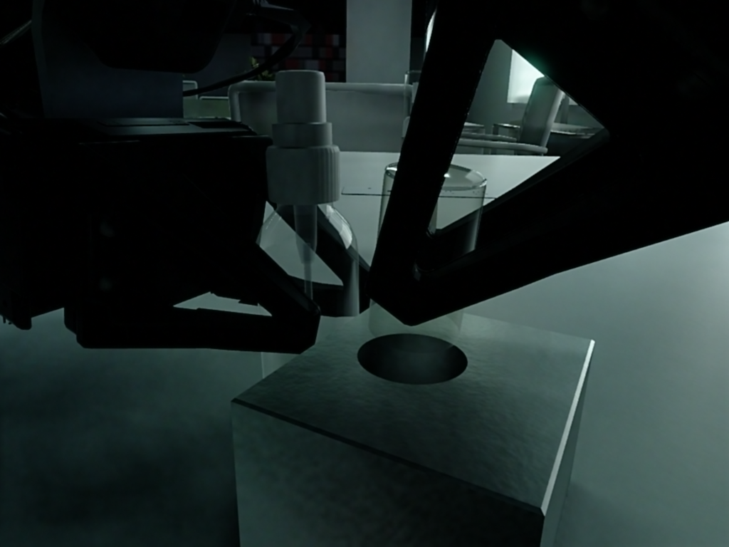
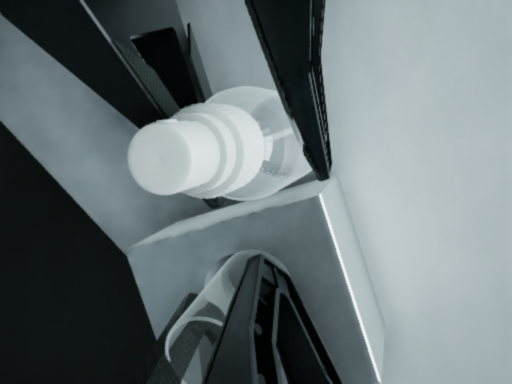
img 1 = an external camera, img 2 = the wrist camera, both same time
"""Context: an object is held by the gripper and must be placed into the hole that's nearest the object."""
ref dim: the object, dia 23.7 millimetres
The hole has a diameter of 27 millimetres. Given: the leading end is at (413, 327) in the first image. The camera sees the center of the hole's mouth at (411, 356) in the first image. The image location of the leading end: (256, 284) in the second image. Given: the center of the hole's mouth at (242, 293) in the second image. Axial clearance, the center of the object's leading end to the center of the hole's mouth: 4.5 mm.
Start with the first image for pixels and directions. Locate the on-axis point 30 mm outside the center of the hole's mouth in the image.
(418, 238)

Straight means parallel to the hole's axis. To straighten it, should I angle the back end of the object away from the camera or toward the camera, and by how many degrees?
Away from the camera, 7 degrees

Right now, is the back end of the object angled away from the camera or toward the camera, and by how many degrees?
Toward the camera, 7 degrees

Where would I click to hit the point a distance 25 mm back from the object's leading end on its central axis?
(426, 236)

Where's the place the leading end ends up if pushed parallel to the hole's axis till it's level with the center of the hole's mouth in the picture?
(412, 342)

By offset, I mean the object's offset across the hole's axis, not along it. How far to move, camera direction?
7.9 mm toward the camera.

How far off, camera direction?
7.9 mm too far from the camera.

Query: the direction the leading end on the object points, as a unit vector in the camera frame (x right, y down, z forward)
[-0.08, 0.90, 0.42]

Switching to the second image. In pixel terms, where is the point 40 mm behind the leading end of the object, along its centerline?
(207, 358)

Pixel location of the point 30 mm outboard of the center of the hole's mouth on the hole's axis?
(210, 331)

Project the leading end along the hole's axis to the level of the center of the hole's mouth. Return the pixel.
(260, 279)

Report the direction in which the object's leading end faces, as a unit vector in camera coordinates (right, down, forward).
[0.30, -0.29, 0.91]

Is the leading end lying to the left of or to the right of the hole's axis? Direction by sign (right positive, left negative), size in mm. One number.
5.9

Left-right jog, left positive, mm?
5.9 mm

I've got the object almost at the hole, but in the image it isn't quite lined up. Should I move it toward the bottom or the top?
bottom

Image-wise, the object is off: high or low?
High

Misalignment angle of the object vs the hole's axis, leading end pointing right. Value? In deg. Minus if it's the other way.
2

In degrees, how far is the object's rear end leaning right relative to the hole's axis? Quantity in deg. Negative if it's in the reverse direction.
-2
